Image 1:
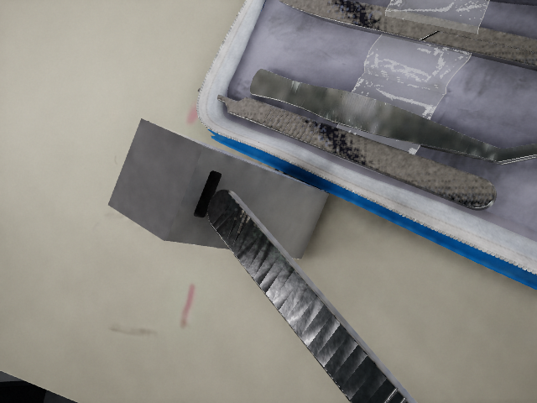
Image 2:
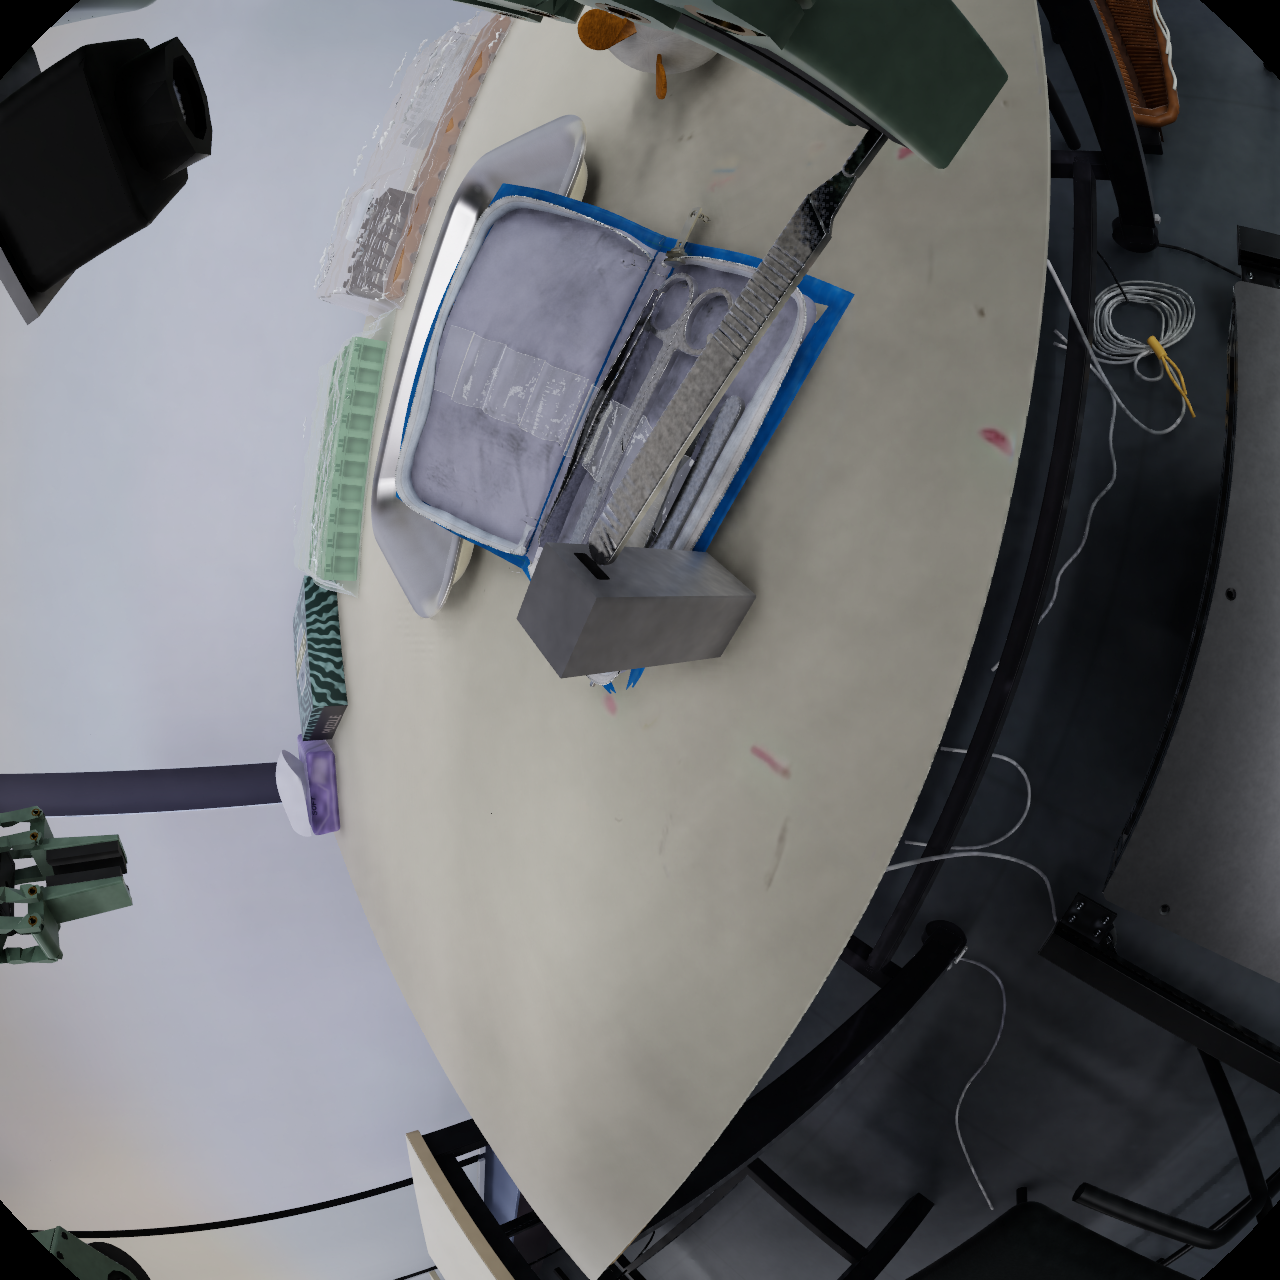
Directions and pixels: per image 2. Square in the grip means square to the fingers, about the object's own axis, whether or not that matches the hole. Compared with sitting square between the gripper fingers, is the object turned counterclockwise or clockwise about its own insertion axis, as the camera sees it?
Counterclockwise

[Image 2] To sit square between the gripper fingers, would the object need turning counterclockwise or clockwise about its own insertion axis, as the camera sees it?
Clockwise

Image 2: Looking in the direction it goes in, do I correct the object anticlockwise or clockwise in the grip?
clockwise

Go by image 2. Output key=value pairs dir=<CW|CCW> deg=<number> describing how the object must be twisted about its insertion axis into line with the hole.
dir=CW deg=3

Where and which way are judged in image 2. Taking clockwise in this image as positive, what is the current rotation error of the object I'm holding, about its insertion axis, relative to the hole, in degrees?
-3°

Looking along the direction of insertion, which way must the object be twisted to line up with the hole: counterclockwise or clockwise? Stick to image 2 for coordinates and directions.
clockwise

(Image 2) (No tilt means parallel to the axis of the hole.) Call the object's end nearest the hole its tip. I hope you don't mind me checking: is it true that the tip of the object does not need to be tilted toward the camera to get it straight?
No

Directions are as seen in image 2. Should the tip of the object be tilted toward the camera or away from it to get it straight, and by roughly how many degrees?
Toward the camera, 16°

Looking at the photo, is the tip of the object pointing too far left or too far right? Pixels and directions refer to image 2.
It's pointing too far left.

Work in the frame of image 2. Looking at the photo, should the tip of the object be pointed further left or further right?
It should be pointed further right.
